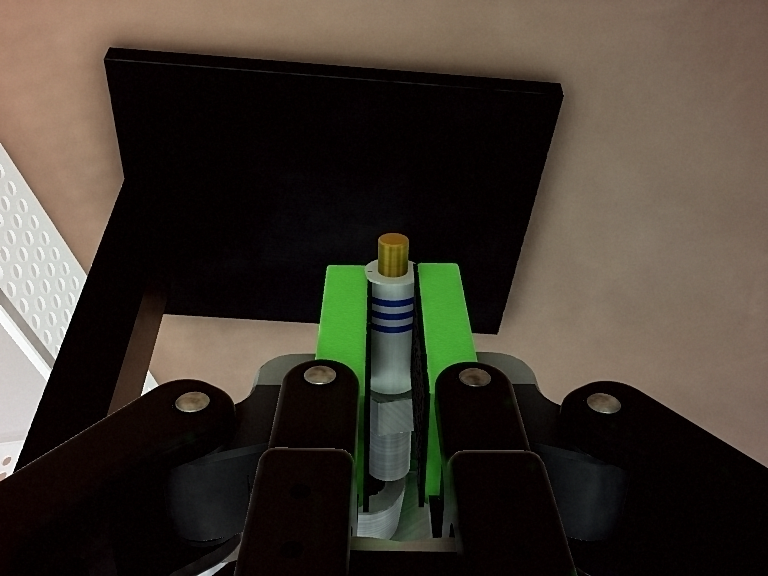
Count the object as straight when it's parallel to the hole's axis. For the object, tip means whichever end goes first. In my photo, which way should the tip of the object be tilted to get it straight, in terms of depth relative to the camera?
Away from the camera

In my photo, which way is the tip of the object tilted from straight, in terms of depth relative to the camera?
Toward the camera

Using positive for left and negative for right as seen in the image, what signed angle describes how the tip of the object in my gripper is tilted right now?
-5.5°

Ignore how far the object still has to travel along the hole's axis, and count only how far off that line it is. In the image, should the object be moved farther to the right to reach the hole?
No

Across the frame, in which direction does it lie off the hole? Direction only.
right

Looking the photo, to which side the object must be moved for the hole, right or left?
Left
